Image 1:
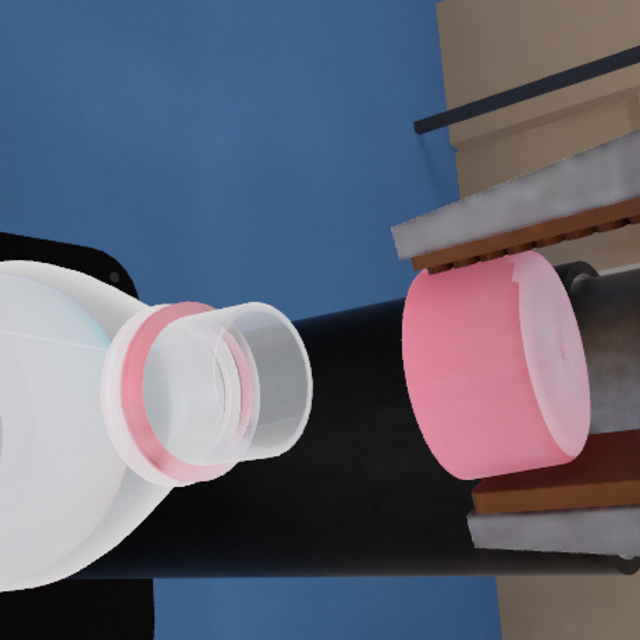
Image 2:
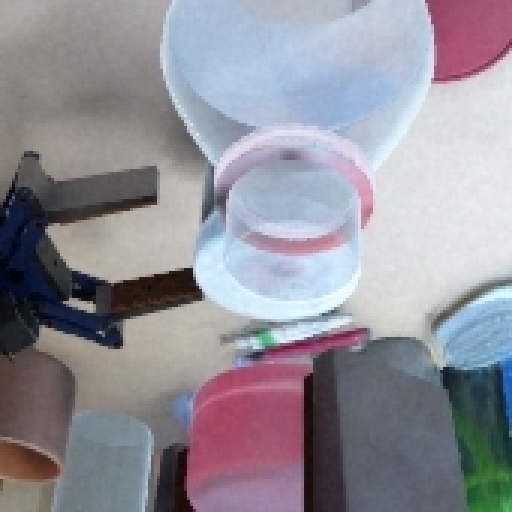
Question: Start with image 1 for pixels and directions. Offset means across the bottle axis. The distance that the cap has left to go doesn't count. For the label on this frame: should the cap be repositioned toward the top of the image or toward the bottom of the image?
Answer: Top
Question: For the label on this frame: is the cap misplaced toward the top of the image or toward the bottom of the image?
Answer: Bottom
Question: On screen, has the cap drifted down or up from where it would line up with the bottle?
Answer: Down
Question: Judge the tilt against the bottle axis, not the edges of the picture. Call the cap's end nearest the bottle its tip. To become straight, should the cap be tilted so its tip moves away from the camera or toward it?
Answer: It should be tilted so its tip moves away from the camera.
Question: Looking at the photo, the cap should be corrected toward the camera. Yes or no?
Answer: Yes
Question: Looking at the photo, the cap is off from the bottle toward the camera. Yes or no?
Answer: No
